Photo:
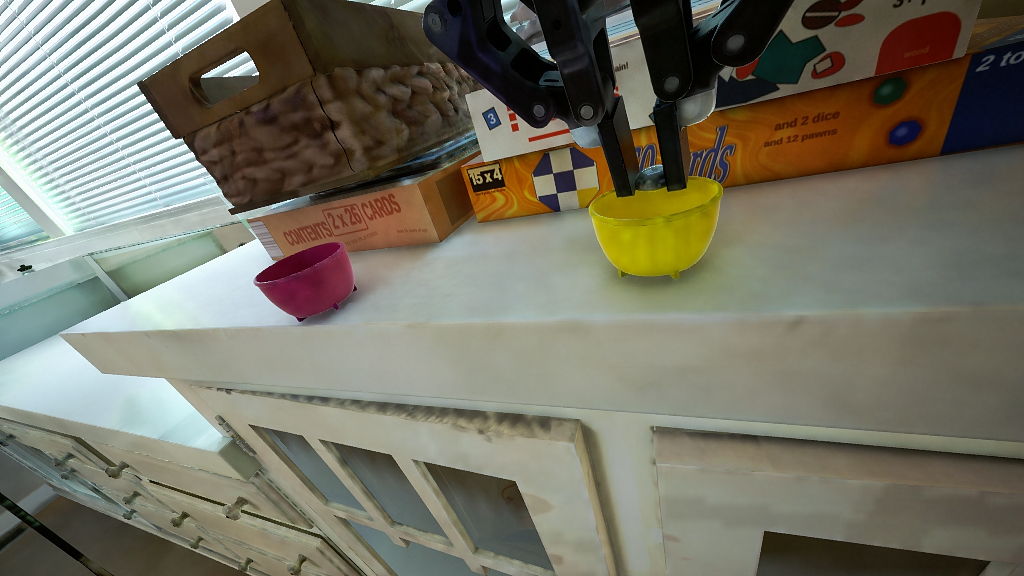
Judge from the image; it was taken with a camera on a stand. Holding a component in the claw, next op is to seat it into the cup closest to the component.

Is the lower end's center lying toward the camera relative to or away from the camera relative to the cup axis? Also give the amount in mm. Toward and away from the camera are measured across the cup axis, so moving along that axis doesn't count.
Toward, 0.6 mm
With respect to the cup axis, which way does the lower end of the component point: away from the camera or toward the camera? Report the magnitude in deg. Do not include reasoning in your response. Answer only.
Away, 6 degrees
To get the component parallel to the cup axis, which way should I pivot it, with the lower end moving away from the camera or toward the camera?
Toward
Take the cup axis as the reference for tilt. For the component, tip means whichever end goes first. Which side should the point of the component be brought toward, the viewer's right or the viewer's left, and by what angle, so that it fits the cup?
The viewer's left, 5°
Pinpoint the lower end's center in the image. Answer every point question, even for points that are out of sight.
(655, 185)
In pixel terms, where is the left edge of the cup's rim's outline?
(593, 205)
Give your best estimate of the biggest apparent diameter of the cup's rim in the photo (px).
125 px
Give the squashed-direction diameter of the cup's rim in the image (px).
38 px
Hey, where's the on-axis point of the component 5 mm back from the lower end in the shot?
(654, 175)
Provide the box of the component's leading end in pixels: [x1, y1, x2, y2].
[635, 176, 676, 194]
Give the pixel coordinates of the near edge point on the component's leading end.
(656, 193)
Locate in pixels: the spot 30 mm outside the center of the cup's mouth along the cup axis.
(646, 129)
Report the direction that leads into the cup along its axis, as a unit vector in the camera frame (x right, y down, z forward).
[0.26, 0.84, 0.48]
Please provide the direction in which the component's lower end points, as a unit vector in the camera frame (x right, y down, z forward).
[0.36, 0.77, 0.52]
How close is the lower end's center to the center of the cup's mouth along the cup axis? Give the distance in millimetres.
5.0 mm
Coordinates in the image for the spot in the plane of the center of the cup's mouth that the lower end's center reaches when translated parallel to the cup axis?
(656, 195)
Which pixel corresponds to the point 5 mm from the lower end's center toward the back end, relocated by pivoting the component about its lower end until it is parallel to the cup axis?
(655, 174)
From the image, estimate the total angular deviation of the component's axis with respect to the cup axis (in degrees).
7 degrees
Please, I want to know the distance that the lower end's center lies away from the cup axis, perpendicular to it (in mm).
2.4 mm
